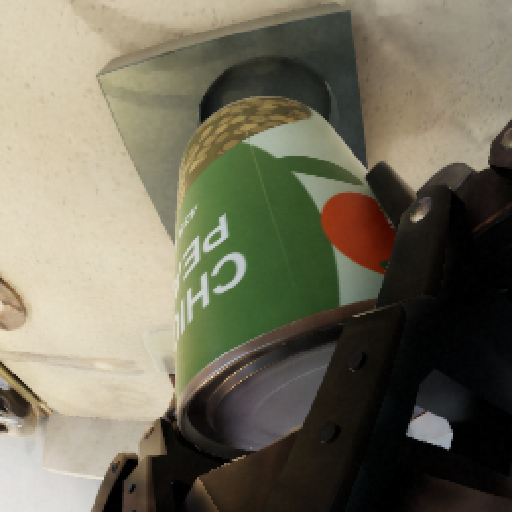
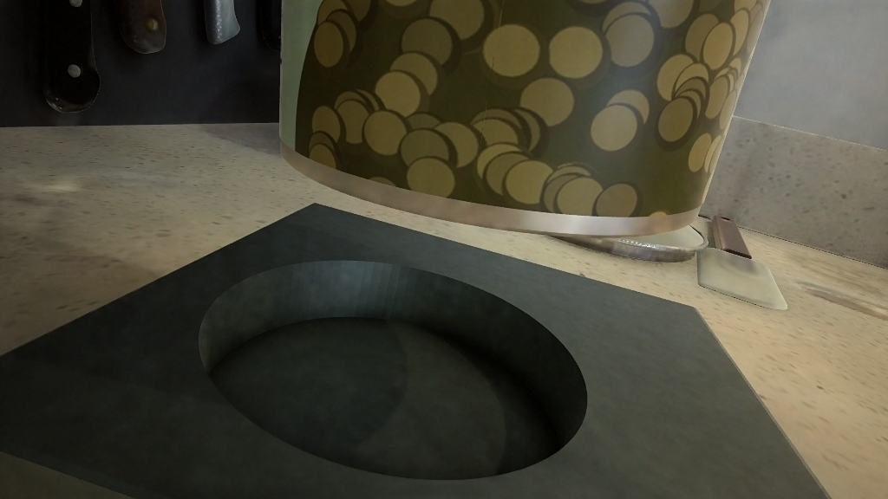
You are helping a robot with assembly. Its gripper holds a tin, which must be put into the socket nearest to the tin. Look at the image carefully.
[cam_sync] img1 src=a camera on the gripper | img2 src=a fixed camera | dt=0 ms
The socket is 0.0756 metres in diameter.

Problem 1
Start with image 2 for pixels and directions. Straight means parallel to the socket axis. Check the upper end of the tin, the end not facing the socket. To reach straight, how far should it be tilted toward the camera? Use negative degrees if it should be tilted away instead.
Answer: -2°
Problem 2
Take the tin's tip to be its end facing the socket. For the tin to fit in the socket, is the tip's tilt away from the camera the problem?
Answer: Yes
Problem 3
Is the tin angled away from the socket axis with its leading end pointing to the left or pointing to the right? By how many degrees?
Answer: right, 5 degrees
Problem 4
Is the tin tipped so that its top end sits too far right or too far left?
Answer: left
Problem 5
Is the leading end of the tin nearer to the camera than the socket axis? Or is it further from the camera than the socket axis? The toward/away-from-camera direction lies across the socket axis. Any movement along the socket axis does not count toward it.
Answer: further
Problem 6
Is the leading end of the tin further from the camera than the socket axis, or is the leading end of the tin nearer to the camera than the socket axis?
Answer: further
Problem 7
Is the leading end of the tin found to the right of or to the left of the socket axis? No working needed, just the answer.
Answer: right
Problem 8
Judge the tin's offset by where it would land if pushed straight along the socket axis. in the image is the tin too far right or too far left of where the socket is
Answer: too far right
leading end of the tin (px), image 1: (263, 175)
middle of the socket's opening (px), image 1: (268, 125)
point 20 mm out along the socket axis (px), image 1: (272, 143)
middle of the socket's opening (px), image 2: (403, 336)
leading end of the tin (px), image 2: (486, 167)
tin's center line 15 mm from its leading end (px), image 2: (500, 85)
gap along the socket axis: 3.66 cm
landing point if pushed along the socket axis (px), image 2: (443, 334)
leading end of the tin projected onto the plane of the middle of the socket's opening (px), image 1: (257, 137)
